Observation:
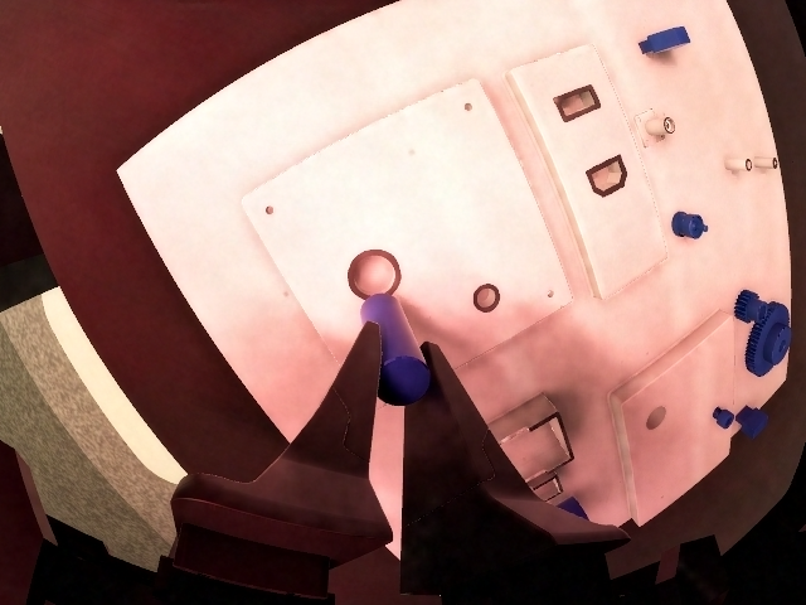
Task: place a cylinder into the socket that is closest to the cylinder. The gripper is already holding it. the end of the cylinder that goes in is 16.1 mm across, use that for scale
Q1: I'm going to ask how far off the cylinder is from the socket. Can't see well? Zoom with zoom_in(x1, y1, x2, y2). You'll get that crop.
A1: zoom_in(260, 240, 460, 440)
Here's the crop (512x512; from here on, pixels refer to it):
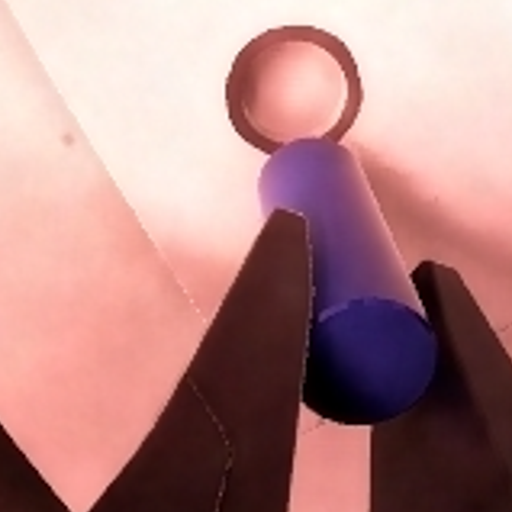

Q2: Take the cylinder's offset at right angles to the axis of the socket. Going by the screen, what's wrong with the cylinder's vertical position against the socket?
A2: It's low

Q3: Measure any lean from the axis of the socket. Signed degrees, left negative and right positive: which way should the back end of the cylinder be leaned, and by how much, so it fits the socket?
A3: -2°

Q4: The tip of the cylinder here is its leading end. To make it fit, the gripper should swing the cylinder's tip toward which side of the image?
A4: Right

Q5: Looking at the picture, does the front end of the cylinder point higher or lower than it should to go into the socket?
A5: higher

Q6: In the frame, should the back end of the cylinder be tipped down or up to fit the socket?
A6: up
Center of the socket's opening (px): [293, 93]
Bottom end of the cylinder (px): [311, 186]
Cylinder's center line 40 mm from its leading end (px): [351, 319]
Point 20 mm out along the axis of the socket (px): [301, 124]

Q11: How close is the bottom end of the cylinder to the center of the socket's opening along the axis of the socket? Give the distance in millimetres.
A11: Hard to tell when looking along the axis: about 4 to 20 mm. A look from the side would help.
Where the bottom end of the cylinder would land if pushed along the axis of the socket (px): [305, 161]
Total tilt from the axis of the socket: 5 degrees
